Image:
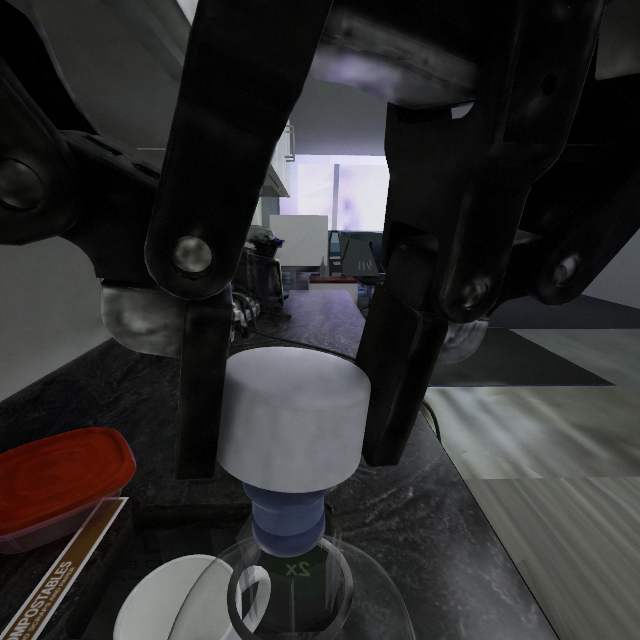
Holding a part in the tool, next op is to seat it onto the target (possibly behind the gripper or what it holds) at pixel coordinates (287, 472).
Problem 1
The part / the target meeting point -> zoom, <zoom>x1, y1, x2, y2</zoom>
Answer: <zoom>170, 280, 410, 520</zoom>
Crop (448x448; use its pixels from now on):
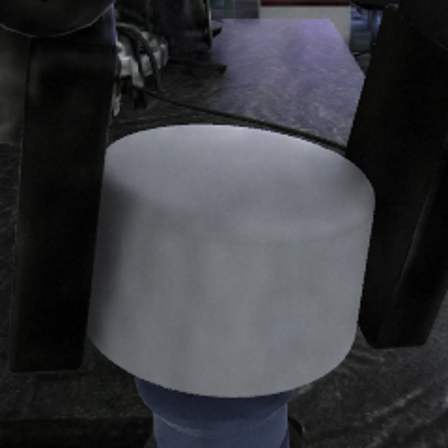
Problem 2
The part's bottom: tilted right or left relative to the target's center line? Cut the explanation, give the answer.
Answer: Left
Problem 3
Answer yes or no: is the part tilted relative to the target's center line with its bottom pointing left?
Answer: Yes
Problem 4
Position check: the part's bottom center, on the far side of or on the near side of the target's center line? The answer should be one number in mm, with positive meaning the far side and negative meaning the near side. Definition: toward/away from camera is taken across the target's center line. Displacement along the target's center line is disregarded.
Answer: -2
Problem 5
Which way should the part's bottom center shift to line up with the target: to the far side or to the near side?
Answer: Far side
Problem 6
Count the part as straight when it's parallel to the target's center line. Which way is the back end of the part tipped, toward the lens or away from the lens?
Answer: Away from the lens
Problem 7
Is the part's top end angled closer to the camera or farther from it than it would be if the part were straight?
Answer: It's angled farther from the camera.
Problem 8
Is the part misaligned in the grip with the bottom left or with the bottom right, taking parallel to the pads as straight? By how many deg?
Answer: 1° right
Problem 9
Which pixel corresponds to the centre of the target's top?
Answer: (219, 358)
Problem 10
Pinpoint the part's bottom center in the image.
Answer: (220, 305)
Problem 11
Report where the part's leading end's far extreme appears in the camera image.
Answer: (219, 243)
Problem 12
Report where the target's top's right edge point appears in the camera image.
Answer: (303, 353)
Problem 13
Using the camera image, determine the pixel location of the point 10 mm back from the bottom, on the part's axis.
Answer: (230, 227)
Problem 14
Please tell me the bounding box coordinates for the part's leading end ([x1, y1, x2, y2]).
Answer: [80, 242, 355, 399]
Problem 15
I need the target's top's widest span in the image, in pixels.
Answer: 169
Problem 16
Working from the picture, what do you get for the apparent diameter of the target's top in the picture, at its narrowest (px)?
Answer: 112
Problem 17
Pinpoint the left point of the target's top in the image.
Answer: (134, 363)
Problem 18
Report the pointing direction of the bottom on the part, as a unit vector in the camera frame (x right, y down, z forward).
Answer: [-0.13, 0.97, 0.20]
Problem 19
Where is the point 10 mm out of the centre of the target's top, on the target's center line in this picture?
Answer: (218, 287)
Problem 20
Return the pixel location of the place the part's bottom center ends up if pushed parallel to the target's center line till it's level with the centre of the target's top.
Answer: (221, 371)
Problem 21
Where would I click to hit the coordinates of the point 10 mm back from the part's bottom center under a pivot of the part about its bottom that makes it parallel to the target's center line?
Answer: (219, 228)
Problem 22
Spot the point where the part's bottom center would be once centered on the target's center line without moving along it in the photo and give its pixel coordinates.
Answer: (218, 294)
